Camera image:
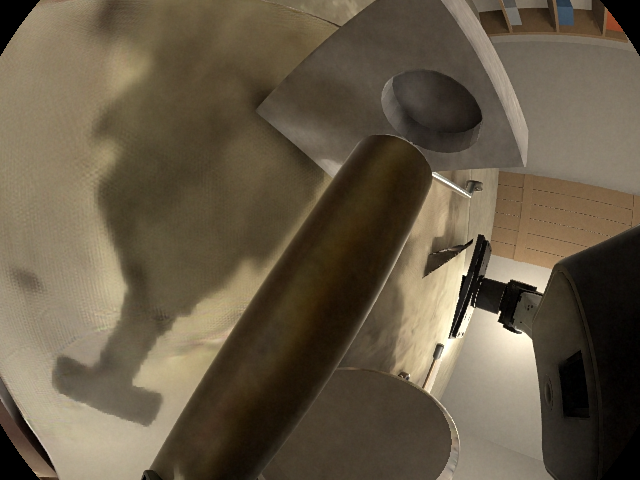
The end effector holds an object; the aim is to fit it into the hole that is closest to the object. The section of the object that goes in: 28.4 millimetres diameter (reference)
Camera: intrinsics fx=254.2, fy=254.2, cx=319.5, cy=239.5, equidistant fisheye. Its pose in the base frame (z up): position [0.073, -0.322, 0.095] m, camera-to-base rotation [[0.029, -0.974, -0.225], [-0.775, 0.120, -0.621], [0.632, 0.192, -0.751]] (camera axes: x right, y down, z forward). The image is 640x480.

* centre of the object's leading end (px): (395, 162)
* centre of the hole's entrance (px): (430, 115)
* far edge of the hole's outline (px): (415, 144)
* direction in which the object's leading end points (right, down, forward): [0.52, -0.81, 0.29]
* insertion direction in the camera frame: [0.49, -0.85, 0.19]
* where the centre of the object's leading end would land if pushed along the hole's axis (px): (405, 142)
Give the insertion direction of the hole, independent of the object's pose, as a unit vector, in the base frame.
[0.80, -0.60, 0.00]
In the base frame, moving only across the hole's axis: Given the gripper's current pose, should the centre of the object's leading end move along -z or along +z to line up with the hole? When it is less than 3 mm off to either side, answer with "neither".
+z
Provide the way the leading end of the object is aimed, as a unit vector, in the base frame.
[0.73, -0.68, -0.05]
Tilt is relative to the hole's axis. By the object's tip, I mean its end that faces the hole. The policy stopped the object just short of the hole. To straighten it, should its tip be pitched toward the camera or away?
Its tip should be pitched toward the camera.
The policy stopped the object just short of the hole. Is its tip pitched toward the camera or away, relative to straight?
Its tip is pitched away from the camera.
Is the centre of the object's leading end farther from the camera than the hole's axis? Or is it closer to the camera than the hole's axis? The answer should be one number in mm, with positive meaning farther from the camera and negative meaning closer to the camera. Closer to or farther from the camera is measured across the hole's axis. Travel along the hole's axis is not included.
17.8
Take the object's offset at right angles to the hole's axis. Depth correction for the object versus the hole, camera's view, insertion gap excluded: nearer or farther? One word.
nearer
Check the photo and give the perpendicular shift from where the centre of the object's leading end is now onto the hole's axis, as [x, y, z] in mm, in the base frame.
[6.6, 8.8, 14.5]
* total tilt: 6 deg
